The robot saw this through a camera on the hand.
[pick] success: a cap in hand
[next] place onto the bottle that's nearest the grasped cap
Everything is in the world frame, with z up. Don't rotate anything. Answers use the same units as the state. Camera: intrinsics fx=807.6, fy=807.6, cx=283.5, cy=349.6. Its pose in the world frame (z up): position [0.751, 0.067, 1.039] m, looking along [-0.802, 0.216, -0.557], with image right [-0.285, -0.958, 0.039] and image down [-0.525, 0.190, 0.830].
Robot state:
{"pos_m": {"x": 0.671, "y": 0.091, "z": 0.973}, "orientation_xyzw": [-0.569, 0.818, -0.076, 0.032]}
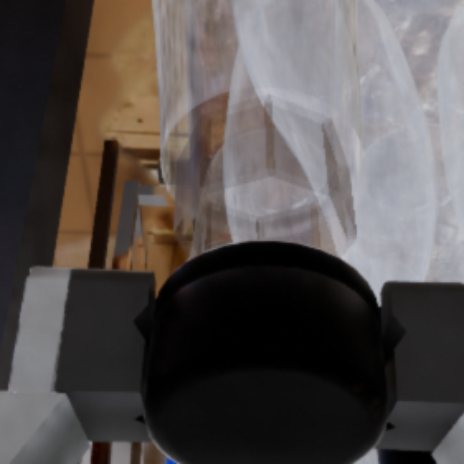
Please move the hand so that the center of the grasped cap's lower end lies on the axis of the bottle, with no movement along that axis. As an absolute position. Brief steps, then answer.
Now at {"x": 0.671, "y": 0.091, "z": 0.973}
Move by {"x": 0.006, "y": -0.002, "z": 0.000}
x: 0.671 + 0.006 = 0.677
y: 0.091 - 0.002 = 0.089
z: 0.973 + 0.000 = 0.973
Final answer: {"x": 0.677, "y": 0.089, "z": 0.973}
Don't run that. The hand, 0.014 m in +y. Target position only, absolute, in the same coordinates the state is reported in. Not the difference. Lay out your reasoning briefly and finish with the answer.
Now at {"x": 0.671, "y": 0.091, "z": 0.973}
Move by {"x": 0.000, "y": 0.014, "z": 0.000}
x: 0.671 + 0.000 = 0.671
y: 0.091 + 0.014 = 0.105
z: 0.973 + 0.000 = 0.973
Final answer: {"x": 0.671, "y": 0.105, "z": 0.973}
